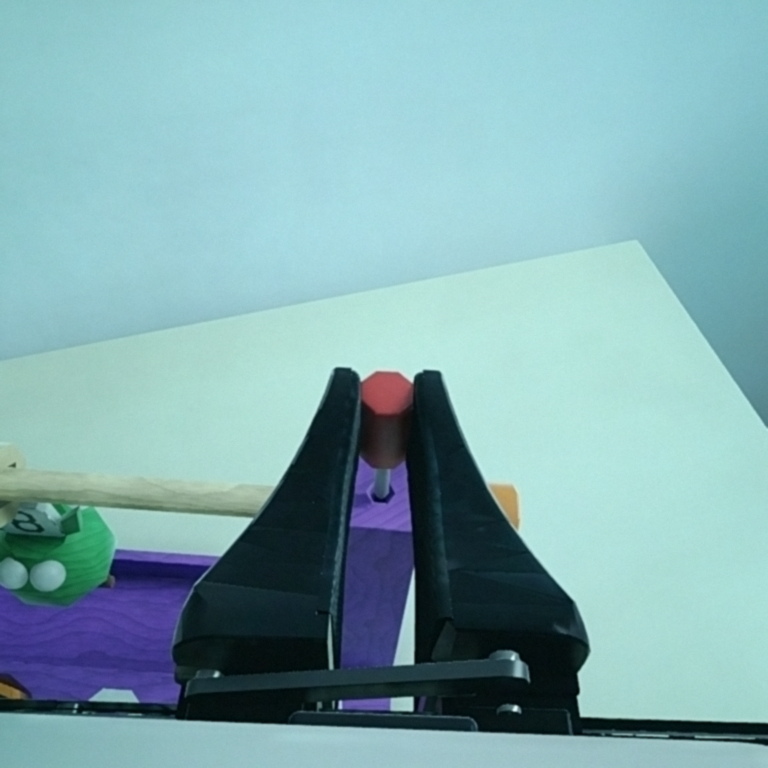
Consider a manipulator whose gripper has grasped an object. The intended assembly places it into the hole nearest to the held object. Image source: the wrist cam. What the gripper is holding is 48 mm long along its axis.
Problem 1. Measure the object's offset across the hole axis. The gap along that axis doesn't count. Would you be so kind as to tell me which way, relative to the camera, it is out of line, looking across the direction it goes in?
Toward the camera
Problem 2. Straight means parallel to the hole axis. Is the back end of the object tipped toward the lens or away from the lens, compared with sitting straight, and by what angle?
Away from the lens, 3.5°
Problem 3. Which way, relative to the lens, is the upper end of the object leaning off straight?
Away from the lens
